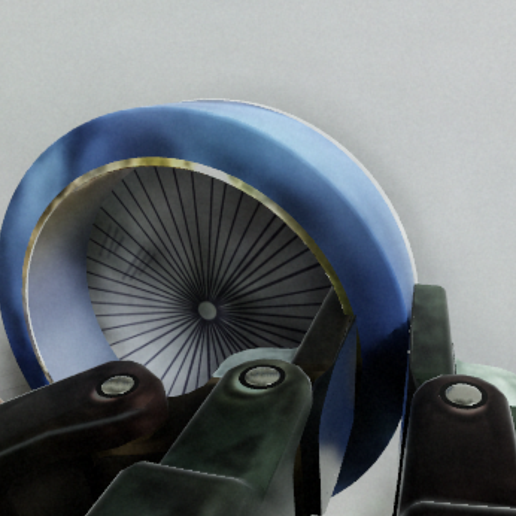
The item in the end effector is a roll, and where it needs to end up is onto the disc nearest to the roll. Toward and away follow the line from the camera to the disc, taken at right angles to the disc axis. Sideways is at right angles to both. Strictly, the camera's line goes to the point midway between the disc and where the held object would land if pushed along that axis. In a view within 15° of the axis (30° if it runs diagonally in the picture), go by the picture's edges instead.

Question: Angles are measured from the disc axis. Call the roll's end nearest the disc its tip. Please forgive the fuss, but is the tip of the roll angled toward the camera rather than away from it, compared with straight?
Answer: Yes
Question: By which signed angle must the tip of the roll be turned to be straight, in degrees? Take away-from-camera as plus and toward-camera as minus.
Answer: +2°
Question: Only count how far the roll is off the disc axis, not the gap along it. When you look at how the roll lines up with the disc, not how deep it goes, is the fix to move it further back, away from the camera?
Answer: Yes
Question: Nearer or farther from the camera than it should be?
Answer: nearer
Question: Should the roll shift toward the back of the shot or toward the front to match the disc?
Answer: Toward the back
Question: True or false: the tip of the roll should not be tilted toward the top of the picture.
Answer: True
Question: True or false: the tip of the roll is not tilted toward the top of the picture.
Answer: False
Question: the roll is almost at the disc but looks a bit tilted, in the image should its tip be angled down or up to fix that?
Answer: its tip should be angled down.
